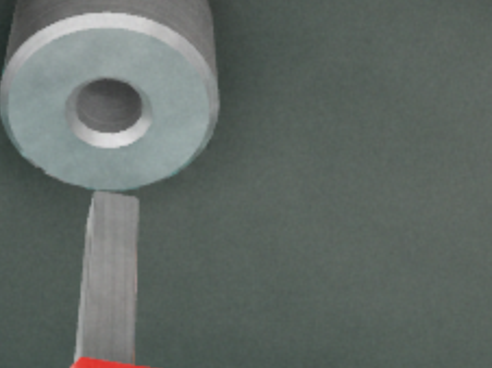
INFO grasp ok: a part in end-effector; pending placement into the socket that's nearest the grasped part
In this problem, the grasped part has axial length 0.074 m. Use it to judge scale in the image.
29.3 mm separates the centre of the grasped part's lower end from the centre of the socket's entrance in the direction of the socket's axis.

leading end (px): [112, 209]
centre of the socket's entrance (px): [108, 112]
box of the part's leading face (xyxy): [86, 187, 139, 230]
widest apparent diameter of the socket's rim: 83 px
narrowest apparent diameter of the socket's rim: 66 px
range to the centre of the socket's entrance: 22.5 cm
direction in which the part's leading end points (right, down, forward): [0.02, -0.52, 0.85]
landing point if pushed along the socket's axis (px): [117, 111]
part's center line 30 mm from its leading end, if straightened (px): [106, 337]
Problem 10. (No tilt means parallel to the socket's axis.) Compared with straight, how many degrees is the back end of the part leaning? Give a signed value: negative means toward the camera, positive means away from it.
-4°
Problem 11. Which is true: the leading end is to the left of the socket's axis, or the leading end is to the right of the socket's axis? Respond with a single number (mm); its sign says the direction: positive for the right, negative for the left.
1.7
